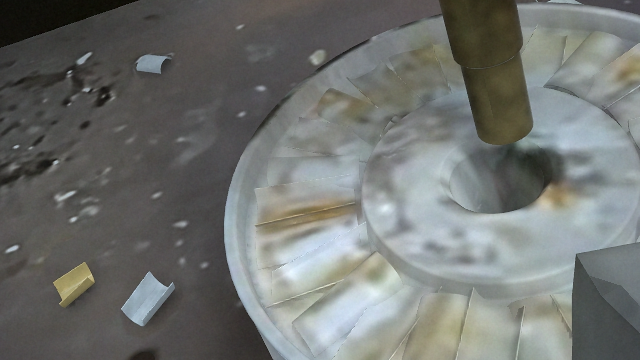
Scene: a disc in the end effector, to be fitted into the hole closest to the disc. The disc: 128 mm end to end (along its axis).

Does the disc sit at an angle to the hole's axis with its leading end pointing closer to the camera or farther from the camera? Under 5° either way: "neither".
Closer

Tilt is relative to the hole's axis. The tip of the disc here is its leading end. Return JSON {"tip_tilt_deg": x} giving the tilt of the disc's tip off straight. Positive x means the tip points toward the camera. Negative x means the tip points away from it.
{"tip_tilt_deg": 7}

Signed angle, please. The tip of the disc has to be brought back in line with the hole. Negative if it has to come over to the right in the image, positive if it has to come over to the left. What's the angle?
6°

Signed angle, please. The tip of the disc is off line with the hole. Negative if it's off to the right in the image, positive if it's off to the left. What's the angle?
-6°

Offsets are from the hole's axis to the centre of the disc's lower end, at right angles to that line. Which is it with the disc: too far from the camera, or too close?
Too far from the camera, 7.5 mm.

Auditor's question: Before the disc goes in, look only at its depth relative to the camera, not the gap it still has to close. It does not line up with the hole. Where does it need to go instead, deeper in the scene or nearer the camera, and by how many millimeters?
Nearer the camera, 7.5 mm

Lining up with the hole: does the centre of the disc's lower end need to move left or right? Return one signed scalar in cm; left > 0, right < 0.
+0.33

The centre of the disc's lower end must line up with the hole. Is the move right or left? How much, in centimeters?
Left, 0.33 cm
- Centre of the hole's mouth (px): (494, 171)
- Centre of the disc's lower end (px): (505, 128)
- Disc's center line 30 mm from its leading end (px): (480, 16)
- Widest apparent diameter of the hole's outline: 110 px
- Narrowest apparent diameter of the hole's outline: 77 px
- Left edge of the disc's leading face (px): (477, 133)
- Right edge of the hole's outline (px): (550, 166)
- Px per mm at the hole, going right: 4.4
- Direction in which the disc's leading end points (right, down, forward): [0.31, 0.76, 0.57]
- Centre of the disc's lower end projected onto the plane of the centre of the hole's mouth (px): (506, 148)
